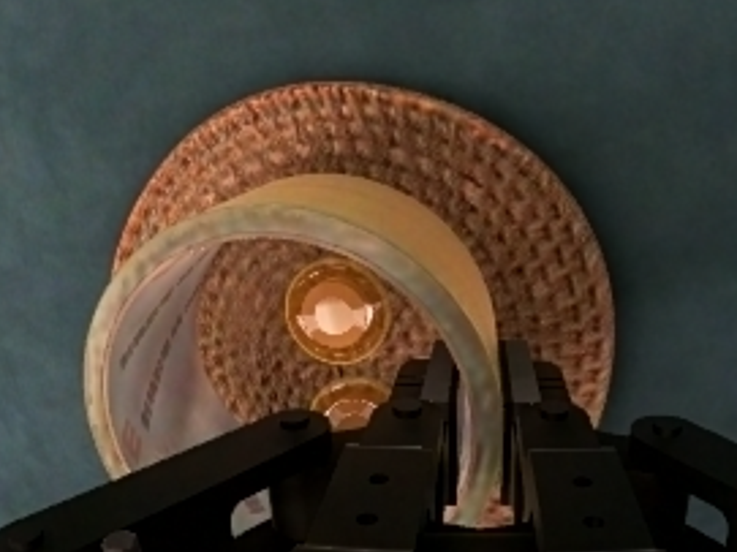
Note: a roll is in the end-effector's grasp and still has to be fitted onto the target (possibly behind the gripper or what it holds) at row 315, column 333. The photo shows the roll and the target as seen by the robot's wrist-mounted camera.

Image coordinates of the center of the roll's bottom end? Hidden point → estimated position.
[329, 340]
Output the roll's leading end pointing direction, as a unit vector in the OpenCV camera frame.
[-0.03, -0.26, 0.97]
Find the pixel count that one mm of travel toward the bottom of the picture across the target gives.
3.6
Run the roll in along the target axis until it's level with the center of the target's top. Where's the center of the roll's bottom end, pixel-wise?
[334, 335]
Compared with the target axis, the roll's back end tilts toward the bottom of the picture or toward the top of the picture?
Down
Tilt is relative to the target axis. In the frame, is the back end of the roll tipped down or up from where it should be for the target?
down
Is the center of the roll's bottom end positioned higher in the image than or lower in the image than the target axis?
Lower
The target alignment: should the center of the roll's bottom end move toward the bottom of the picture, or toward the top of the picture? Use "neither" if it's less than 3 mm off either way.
Up
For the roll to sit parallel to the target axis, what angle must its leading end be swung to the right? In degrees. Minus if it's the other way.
4
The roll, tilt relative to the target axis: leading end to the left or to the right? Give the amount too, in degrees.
Left, 4 deg
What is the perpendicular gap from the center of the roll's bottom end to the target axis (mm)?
6 mm
